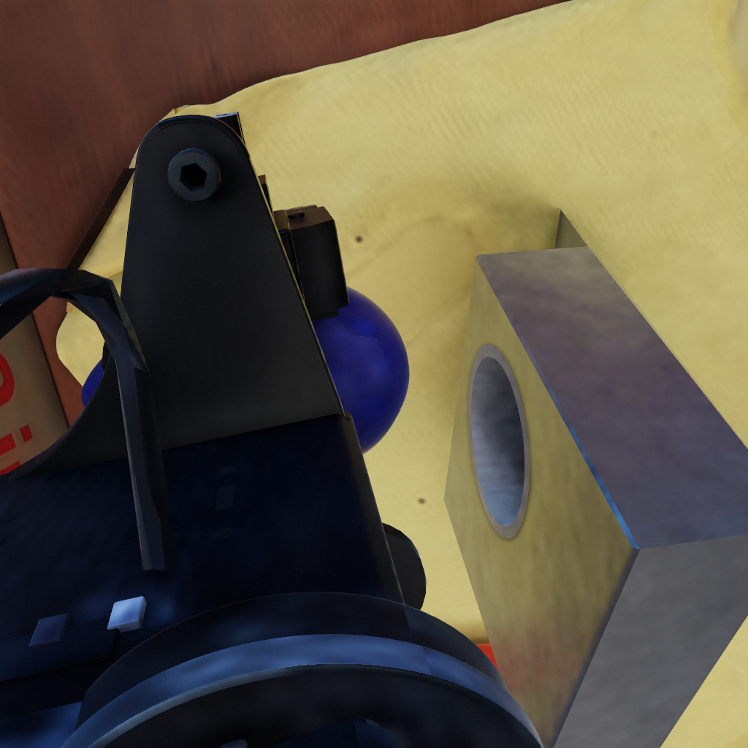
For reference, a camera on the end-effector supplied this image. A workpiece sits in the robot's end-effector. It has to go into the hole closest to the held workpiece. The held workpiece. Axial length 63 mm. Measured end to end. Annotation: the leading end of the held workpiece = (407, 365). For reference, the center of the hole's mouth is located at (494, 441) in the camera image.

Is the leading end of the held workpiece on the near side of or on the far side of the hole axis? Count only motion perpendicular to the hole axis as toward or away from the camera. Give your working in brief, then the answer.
Leading end at (407, 365), hole at (494, 441)
Gap along the axis ≈ 23.0 mm
Pushed straight in, it lands at (516, 354)
Its miss has a component of 31.7 px to the near side
Scale that way ≈ 1.48 px/mm
Offset = 31.7 / 1.48 = 21.4 mm
Answer: Near side
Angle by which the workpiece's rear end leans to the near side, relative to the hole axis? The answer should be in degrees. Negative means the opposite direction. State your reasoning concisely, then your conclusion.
If it were straight, the workpiece would be seen about 79° from end-on
It's seen about 80° from end-on
Its rear end leans 80 - 79 = 1° to the far side, so its leading end points to the near side
Answer: -1
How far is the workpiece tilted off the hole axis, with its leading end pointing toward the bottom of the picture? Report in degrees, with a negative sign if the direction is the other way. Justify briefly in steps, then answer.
Leading end at (407, 365)
50 mm back along its center line: (151, 393)
If it were straight, that would be at (150, 390)
The difference has a component of 3.3 px toward the bottom of the picture
At about 5.23 px/mm, that's 3.3 / 5.23 = 0.6 mm
Its rear end leans asin(0.6 / 50) = 1° that way, so its leading end points toward the top of the picture
Answer: -1
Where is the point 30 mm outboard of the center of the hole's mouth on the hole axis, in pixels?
(368, 456)
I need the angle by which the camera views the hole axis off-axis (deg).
73°
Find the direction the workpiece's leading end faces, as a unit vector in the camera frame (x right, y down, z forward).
[0.99, -0.11, 0.13]
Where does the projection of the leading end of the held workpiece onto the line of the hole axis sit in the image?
(398, 453)
